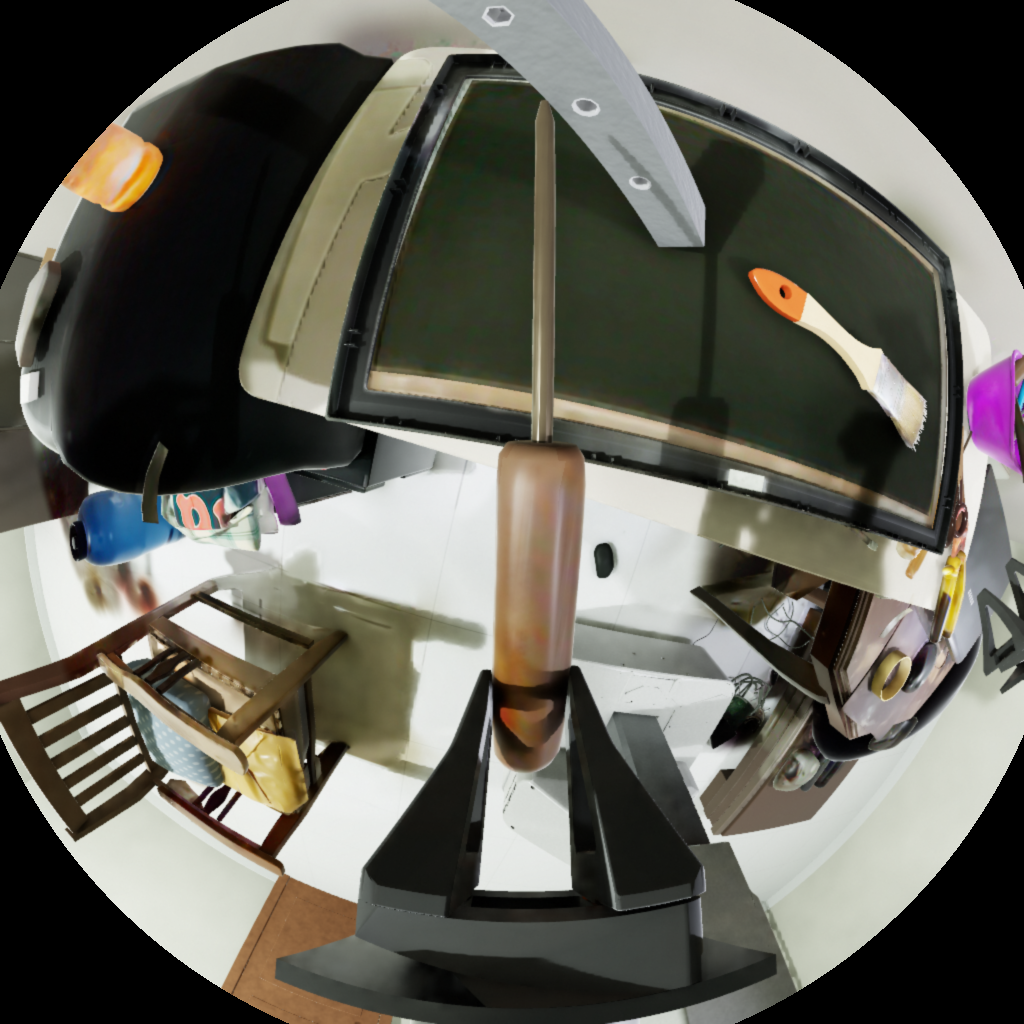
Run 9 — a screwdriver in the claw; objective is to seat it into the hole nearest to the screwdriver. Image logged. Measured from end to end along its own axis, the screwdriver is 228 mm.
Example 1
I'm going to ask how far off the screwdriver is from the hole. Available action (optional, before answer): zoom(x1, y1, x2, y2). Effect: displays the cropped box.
zoom(470, 20, 630, 180)
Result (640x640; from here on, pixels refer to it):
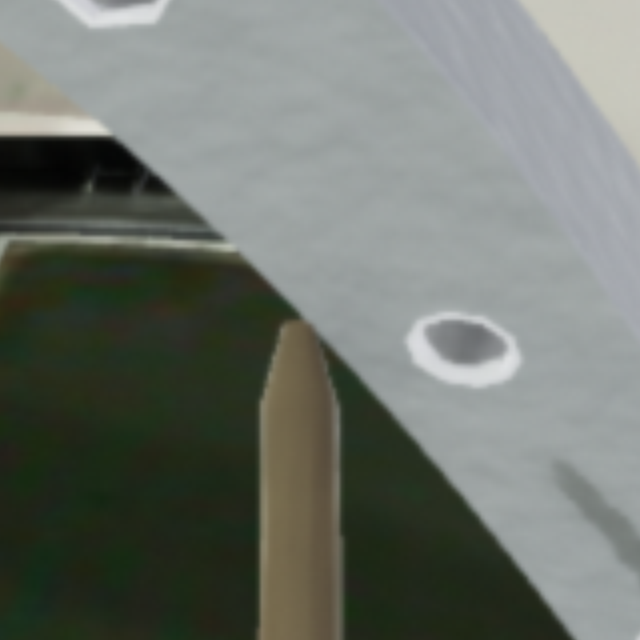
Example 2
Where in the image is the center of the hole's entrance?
[463, 350]
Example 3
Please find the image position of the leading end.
[298, 329]
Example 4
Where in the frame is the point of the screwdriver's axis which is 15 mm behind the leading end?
[300, 459]
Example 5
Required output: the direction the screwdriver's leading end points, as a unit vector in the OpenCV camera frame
[0.02, -0.96, -0.29]
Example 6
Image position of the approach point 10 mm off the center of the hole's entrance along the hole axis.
[451, 415]
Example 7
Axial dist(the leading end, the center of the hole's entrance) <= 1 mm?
No
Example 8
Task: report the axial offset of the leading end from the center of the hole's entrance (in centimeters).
1.3
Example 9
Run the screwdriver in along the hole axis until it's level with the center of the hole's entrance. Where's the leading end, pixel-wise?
[322, 247]
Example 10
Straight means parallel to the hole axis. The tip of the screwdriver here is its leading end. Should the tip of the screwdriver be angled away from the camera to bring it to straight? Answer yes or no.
yes
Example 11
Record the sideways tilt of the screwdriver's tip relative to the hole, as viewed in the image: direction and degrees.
Left, 10°
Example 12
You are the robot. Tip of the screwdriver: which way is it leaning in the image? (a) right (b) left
b
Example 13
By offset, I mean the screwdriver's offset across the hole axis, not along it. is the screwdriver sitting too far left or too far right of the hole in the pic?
too far left
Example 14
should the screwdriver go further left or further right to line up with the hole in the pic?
further right
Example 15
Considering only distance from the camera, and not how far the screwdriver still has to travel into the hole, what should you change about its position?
Move it farther from the camera
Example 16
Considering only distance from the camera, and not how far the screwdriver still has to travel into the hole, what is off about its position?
It is too close to the camera
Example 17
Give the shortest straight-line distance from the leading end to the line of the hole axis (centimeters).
1.6
